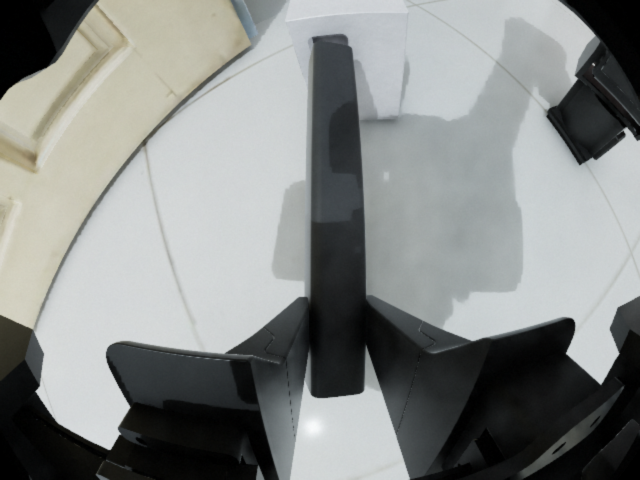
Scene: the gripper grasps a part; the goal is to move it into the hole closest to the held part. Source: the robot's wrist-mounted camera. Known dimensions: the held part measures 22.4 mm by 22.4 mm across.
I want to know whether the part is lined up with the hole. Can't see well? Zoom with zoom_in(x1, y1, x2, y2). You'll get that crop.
zoom_in(250, 0, 440, 190)
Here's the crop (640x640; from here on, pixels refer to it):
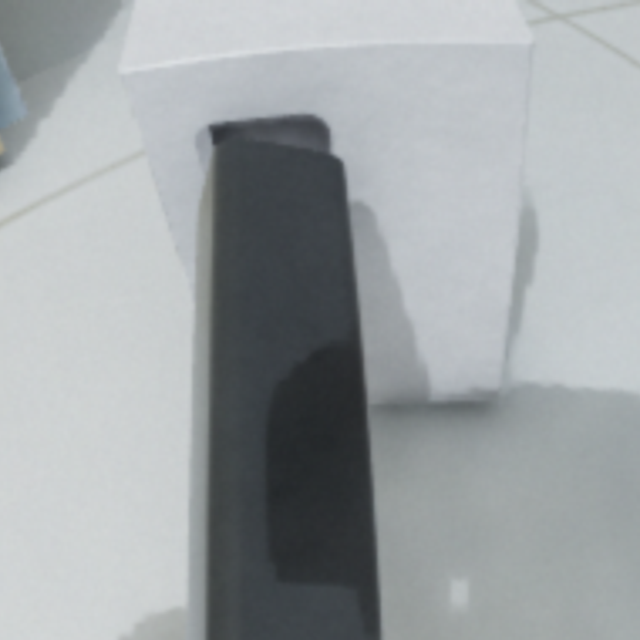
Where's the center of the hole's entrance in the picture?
(268,168)
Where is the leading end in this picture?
(269,188)
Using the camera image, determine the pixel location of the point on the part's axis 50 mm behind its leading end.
(275,412)
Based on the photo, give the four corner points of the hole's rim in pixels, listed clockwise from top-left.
(190,126), (327,111), (339,210), (215,221)
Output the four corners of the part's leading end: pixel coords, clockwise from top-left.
(217,132), (350,155), (314,240), (193,222)
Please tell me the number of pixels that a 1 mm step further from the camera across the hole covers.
4.0
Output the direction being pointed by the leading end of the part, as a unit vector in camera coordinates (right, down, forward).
[0.00, -0.99, 0.15]
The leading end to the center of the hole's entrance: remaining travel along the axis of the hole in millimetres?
15.3 mm
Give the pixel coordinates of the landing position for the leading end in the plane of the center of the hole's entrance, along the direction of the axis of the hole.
(268,142)
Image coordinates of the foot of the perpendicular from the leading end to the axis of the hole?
(268,215)
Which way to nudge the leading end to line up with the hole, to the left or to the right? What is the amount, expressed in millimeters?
Left, 0.2 mm
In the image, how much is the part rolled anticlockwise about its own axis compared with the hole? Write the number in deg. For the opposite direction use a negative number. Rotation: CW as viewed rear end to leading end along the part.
-21
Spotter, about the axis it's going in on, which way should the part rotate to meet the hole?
Counterclockwise
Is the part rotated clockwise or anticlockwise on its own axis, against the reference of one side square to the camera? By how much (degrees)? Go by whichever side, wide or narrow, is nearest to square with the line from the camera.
Clockwise, 15°
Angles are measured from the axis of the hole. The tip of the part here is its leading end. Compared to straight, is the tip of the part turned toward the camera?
Yes
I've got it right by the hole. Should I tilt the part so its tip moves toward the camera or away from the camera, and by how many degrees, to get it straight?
Tip away from the camera, 4°
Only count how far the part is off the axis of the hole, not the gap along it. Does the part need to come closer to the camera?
No.
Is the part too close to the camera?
Yes.
